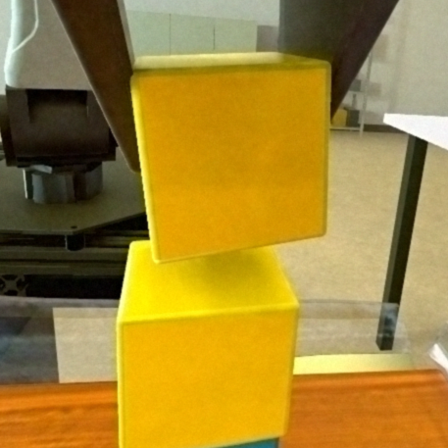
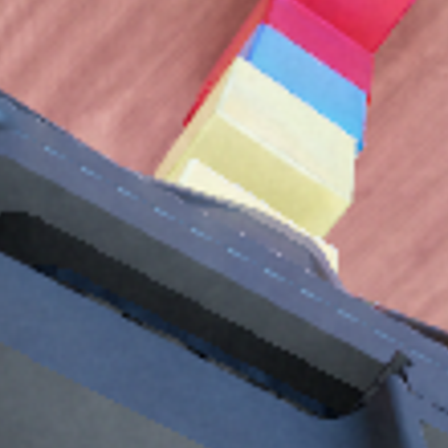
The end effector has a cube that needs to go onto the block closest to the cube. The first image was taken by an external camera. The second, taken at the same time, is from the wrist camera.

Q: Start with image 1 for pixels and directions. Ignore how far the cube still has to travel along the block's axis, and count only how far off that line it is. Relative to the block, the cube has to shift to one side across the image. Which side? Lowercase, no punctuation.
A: left
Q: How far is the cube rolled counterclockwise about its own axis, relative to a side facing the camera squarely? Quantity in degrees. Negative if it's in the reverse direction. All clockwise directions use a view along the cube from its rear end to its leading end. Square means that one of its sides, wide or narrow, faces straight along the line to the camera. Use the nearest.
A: 8.6
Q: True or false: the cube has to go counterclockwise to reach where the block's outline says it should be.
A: False.
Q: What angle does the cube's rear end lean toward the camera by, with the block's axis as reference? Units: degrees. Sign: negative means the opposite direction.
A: 3.1
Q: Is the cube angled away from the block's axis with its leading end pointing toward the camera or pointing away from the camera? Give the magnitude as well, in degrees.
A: away, 3.1°
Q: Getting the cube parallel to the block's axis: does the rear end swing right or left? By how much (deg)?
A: right, 5.4°
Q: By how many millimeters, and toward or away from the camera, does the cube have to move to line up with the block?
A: 2.0 mm toward the camera.
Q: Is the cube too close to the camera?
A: No.
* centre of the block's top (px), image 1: (206, 268)
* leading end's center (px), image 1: (230, 214)
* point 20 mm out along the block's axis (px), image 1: (209, 169)
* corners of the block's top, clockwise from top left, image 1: (129, 238), (266, 233), (304, 305), (112, 323)
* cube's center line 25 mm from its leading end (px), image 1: (222, 84)
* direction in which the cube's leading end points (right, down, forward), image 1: [0.02, 0.94, 0.33]
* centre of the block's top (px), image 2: (235, 220)
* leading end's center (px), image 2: (220, 270)
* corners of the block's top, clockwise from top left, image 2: (215, 105), (356, 202), (254, 324), (121, 237)
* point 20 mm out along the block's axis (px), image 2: (220, 273)
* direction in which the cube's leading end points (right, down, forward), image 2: [0.10, -0.38, 0.92]
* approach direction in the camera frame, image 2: [0.12, -0.48, 0.87]
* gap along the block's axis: 10.6 mm
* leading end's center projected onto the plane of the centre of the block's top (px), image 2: (228, 242)
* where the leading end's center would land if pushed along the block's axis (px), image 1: (228, 263)
